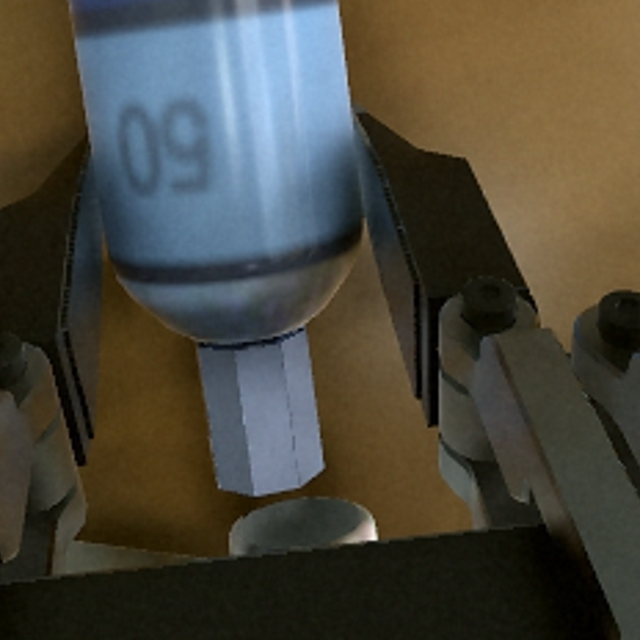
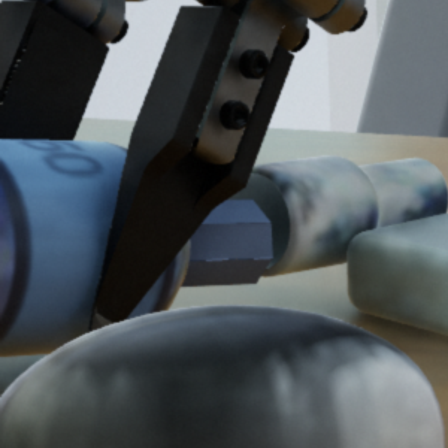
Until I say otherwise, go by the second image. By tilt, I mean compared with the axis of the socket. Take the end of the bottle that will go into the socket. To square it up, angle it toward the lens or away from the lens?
Toward the lens
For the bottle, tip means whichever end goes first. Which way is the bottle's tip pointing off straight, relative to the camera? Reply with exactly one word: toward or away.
away
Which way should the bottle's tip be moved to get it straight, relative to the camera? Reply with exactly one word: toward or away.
toward
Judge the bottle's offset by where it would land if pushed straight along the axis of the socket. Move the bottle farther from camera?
Yes
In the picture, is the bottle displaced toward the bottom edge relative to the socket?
Yes
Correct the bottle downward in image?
No
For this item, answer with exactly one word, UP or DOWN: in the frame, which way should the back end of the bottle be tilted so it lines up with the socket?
DOWN
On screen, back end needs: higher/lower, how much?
Lower, 6°
